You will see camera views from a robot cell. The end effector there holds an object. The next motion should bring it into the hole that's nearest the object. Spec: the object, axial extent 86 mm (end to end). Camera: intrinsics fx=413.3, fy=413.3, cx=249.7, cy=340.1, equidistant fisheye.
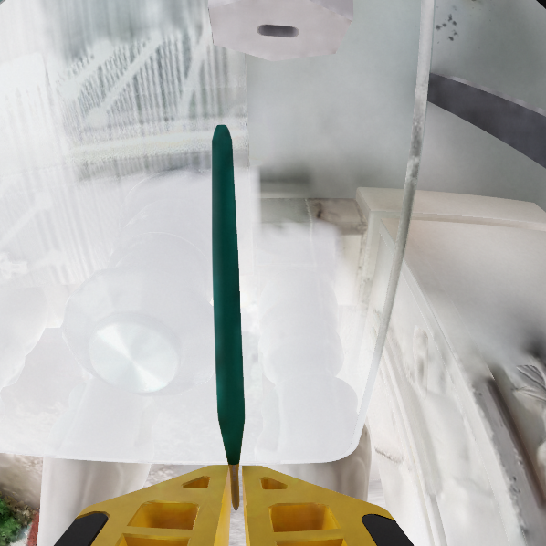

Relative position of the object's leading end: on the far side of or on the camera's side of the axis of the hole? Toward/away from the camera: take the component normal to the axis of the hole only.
far side
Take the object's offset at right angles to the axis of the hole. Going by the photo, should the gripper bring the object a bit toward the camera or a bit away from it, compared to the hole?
A bit toward the camera, 5 mm.
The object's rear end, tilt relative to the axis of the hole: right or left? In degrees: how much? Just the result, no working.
right, 4°
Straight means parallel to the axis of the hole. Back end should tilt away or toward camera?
toward
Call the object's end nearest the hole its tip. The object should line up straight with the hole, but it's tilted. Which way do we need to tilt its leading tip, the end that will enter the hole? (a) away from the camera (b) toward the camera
a
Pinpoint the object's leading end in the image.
[221, 125]
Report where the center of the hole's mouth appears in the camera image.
[278, 31]
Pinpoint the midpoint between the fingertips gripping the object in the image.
[234, 480]
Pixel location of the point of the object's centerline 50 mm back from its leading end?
[230, 379]
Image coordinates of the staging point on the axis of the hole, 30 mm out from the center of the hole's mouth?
[270, 183]
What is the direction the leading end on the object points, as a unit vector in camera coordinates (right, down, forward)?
[-0.03, -0.94, -0.33]
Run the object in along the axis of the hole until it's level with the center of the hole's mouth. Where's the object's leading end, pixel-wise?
[227, 39]
